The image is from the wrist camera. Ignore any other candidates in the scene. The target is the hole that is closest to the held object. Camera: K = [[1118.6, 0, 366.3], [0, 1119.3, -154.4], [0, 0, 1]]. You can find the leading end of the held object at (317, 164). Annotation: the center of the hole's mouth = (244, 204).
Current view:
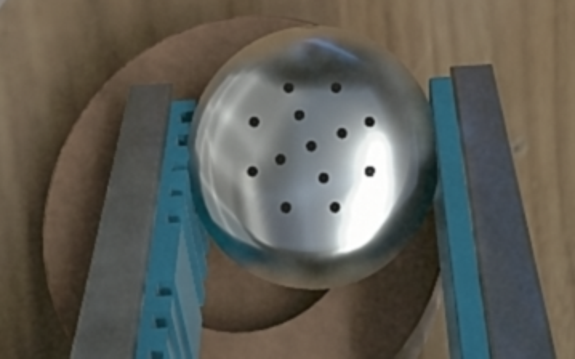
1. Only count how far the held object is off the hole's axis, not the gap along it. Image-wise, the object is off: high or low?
High
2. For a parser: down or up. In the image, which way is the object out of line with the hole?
up
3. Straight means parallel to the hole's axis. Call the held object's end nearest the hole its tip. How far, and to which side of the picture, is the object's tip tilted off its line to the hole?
3.0° to the left
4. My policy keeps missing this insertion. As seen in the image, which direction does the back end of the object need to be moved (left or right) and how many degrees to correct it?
Left, 3.0 degrees
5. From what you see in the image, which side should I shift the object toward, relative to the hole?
The left
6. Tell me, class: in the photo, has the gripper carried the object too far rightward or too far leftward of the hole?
It has carried it too far rightward.
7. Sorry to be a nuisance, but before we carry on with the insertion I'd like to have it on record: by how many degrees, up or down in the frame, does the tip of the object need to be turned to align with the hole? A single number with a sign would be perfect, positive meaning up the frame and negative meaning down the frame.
-8.3°
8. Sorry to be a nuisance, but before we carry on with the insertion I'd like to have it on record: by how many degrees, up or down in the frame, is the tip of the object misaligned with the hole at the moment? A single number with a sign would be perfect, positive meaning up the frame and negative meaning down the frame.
+8.3°
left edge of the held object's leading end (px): (200, 165)
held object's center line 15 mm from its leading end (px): (313, 151)
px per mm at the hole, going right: 6.7
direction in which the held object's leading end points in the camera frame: [0.00, 0.38, 0.93]
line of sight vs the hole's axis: 15.3°
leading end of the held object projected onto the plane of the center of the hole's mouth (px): (321, 178)
